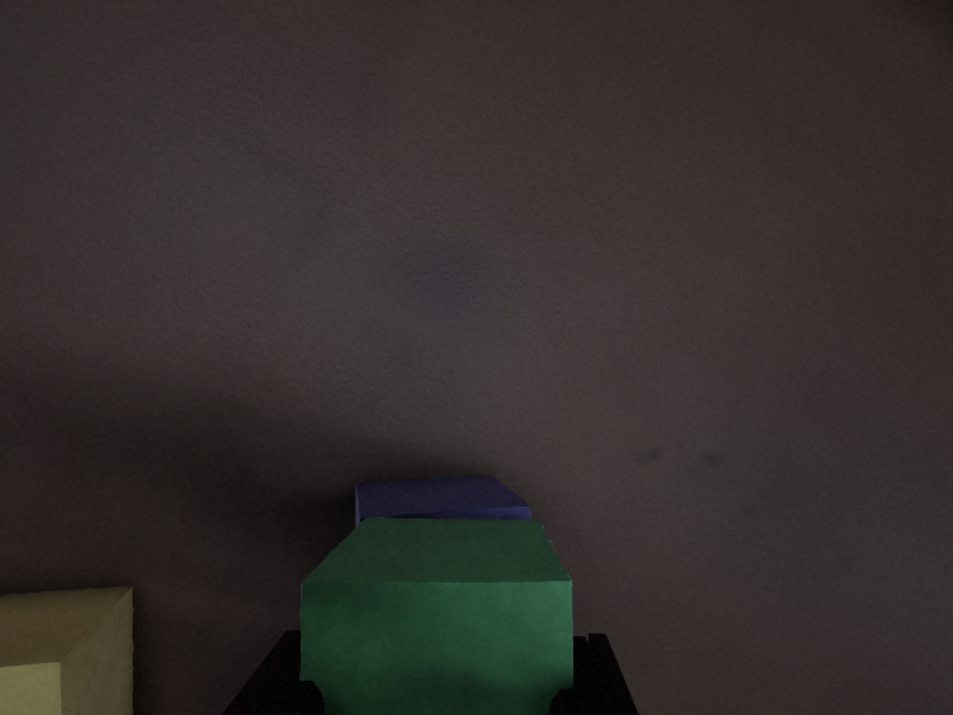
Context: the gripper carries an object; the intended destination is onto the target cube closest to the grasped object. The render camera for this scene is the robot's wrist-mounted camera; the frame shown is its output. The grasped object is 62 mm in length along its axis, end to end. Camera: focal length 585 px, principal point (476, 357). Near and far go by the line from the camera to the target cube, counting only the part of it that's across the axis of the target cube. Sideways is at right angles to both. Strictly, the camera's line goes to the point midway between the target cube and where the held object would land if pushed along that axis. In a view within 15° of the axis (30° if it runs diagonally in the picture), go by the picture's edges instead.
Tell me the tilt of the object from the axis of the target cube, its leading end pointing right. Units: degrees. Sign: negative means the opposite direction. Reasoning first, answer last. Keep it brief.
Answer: Leading end at (451, 609)
50 mm back along its center line: (440, 692)
If it were straight, that would be at (489, 695)
The difference has a component of 44.4 px left
At about 4.37 px/mm, that's 44.4 / 4.37 = 10.2 mm
Its back end leans asin(10.2 / 50) = 12° that way, so its leading end points right
So: +12
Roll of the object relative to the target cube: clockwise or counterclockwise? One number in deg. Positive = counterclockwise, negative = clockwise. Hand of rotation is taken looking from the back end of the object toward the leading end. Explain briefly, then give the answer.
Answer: Across its leading end, its midline runs from (363, 609) to (540, 609)
Matched to the target cube, that would run from (363, 609) to (540, 609)
So it's rolled about 0°
So: 0
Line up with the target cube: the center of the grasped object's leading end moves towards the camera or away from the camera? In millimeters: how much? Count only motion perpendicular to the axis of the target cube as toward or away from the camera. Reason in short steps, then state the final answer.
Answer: Leading end at (451, 609), target cube at (448, 599)
Gap along the axis ≈ 9.2 mm
Pushed straight on, it lands at (446, 598)
Its miss has a component of 2.0 px towards the camera
Scale that way ≈ 2.88 px/mm
Offset = 2.0 / 2.88 = 0.7 mm
So: Away, 0.7 mm
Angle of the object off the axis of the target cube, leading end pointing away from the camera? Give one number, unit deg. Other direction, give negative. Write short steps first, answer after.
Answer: Leading end at (451, 609)
50 mm back along its center line: (440, 692)
If it were straight, that would be at (489, 695)
The difference has a component of 23.8 px towards the camera
At about 4.03 px/mm, that's 23.8 / 4.03 = 5.9 mm
Its back end leans asin(5.9 / 50) = 7° that way, so its leading end points away from the camera
So: +7
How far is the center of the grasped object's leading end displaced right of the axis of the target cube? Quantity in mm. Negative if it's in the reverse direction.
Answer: -0.4
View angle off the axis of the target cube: 24°
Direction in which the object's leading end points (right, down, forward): [0.01, 0.04, 1.00]
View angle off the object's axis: 21°
